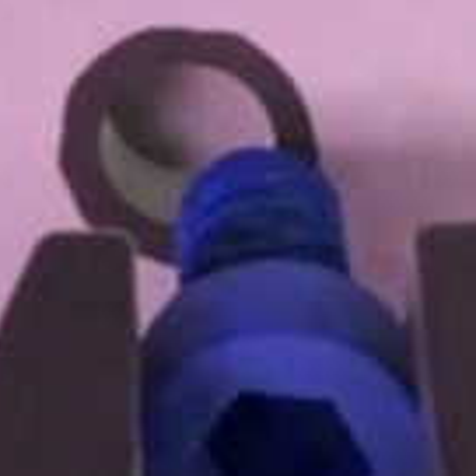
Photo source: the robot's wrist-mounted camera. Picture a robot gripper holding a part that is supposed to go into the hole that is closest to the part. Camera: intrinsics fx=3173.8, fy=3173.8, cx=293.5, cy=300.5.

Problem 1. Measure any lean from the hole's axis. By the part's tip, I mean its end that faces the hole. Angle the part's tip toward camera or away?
away
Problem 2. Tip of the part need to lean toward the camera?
No
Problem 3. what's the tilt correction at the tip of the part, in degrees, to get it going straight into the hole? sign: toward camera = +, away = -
-3°
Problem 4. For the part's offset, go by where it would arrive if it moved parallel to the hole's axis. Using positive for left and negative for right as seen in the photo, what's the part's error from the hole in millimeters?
-4 mm
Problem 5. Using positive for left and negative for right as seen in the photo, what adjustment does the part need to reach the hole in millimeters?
+4 mm
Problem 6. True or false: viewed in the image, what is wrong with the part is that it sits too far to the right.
True
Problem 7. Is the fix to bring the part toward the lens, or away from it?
Toward the lens, 3 mm.
